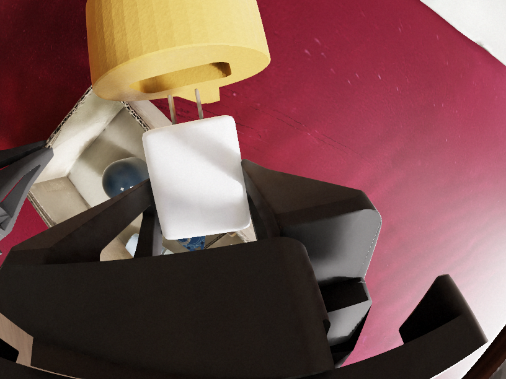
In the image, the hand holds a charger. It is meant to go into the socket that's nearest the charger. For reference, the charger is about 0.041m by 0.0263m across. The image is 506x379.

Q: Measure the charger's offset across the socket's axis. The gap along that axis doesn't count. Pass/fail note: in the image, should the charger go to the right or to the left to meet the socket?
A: To the right
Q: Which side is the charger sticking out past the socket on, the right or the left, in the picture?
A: left
